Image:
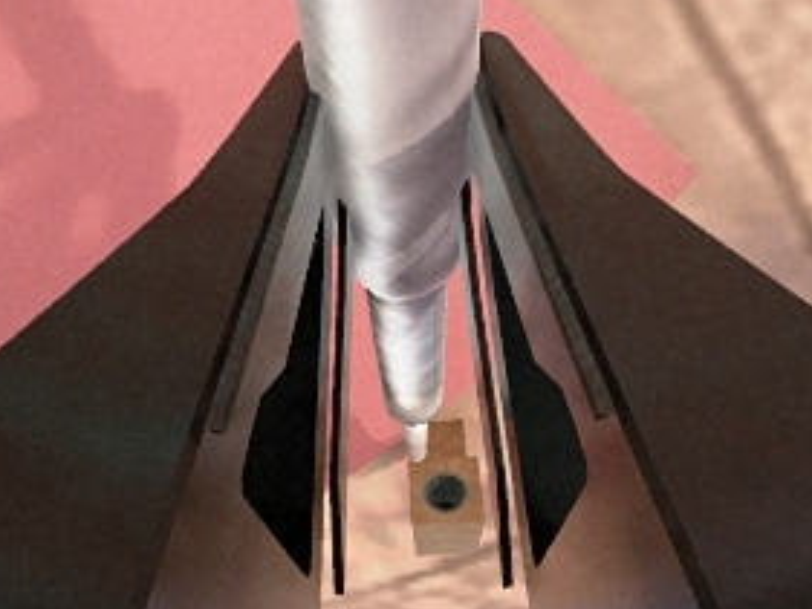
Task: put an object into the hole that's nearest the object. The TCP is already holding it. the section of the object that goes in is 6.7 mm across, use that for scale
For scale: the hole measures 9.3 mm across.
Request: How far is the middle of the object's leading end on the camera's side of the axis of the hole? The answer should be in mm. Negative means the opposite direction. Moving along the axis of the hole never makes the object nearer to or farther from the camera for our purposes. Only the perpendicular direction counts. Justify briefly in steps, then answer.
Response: Leading end at x=416, y=453, hole at x=445, y=492
Gap along the axis ≈ 11.1 mm
Pushed straight in, it lands at x=417, y=465
Its miss has a component of 27.0 px farther from the camera
Scale that way ≈ 3.78 px/mm
Offset = 27.0 / 3.78 = 7.1 mm
So: -7.1
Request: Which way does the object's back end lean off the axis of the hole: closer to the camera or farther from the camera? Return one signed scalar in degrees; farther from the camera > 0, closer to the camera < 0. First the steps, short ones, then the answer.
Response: If it were straight, the object would be seen about 17° from end-on
It's seen about 18° from end-on
Its back end leans 18 - 17 = 1° farther from the camera, so its leading end points closer to the camera
So: +1
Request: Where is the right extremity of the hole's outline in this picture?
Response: x=465, y=491
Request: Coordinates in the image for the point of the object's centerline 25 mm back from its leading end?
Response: x=414, y=417
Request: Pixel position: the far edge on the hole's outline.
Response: x=445, y=474
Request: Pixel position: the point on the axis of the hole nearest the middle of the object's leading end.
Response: x=445, y=480
